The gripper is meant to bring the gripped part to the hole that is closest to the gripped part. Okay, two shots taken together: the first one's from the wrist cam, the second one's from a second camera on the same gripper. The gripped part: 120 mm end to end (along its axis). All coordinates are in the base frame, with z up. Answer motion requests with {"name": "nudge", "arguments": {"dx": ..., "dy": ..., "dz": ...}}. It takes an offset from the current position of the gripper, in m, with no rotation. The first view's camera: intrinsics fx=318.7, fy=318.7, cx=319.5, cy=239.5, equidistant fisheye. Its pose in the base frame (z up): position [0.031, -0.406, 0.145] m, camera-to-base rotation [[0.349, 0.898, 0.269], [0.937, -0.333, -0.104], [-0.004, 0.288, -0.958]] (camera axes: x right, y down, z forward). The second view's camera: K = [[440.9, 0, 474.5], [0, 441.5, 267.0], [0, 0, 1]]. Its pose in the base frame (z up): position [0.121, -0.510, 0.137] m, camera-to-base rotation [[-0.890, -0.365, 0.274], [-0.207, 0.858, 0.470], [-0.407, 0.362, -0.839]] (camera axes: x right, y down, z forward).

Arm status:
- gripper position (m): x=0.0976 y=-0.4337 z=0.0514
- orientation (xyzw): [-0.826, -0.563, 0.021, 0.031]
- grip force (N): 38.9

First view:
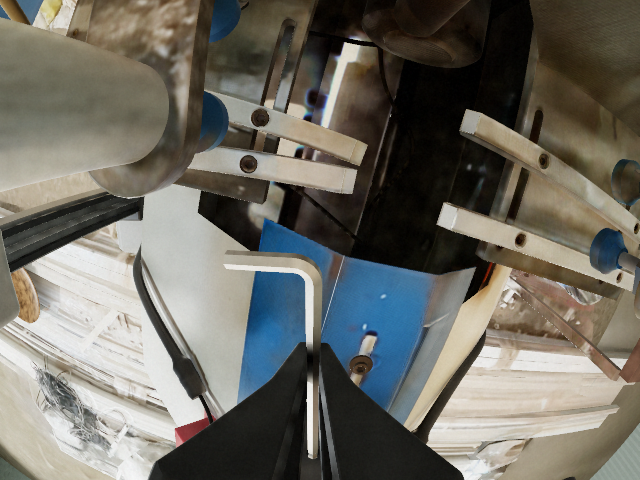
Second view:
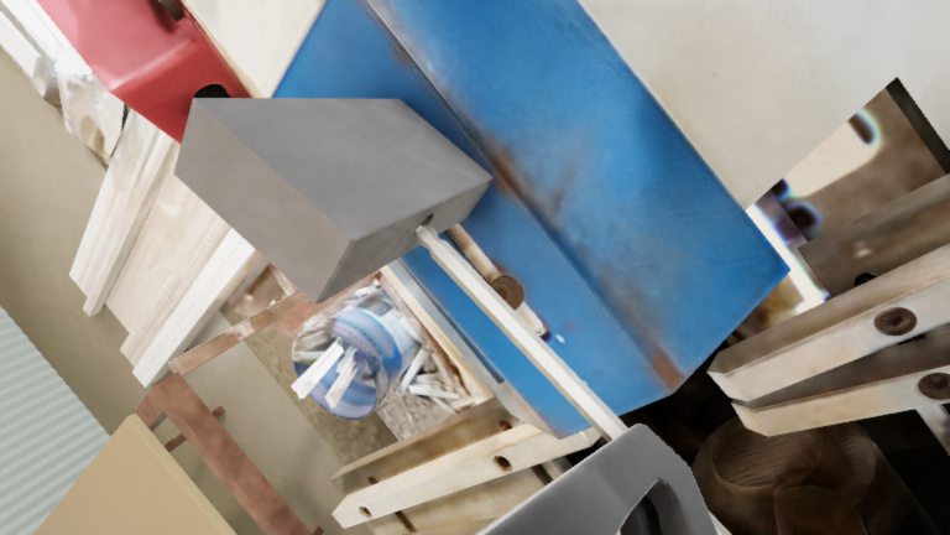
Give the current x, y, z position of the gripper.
x=0.0976 y=-0.4337 z=0.0514
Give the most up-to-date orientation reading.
[-0.826, -0.563, 0.021, 0.031]
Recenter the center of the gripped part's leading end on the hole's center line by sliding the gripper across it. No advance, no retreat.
{"name": "nudge", "arguments": {"dx": 0.0000, "dy": -0.0001, "dz": -0.0034}}
